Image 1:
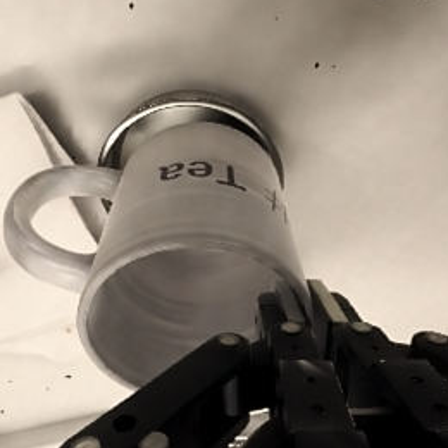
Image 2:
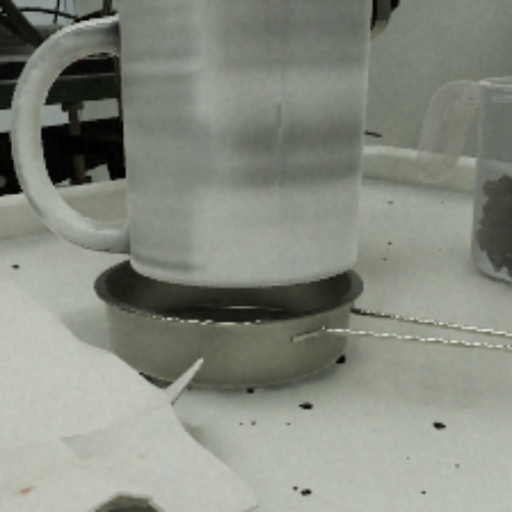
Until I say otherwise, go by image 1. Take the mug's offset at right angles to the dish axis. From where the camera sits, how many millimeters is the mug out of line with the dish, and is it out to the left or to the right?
5 mm, to the right
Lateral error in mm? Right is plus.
5 mm
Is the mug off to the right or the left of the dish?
It's off to the right.
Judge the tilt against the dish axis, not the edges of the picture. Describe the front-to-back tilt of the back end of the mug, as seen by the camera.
Leaning toward the camera
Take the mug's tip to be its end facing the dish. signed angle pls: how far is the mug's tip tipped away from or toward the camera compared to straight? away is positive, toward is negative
+3°
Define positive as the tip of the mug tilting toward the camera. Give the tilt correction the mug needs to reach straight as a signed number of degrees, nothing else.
3
